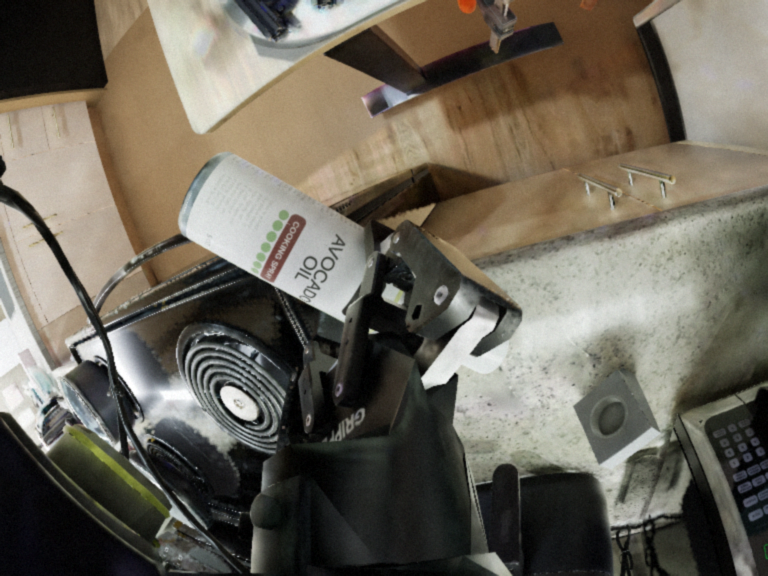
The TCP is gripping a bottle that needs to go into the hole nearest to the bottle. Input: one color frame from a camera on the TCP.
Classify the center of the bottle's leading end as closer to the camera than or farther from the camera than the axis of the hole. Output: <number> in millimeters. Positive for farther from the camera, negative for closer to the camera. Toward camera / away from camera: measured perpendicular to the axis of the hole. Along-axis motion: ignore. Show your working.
Leading end at x=492, y=351, hole at x=608, y=416
Gap along the axis ≈ 160.9 mm
Pushed straight in, it lands at x=597, y=410
Its miss has a component of 12.2 px farther from the camera
Scale that way ≈ 0.82 px/mm
Offset = 12.2 / 0.82 = 14.9 mm
Answer: 14.9
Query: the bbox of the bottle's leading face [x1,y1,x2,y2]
[475, 330, 510, 374]
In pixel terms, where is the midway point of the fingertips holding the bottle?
x=356, y=265
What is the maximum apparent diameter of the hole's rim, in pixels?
39 px
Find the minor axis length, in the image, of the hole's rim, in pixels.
31 px
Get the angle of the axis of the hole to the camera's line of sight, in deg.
29°
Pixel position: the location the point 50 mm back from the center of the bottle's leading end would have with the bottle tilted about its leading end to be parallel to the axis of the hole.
x=437, y=321
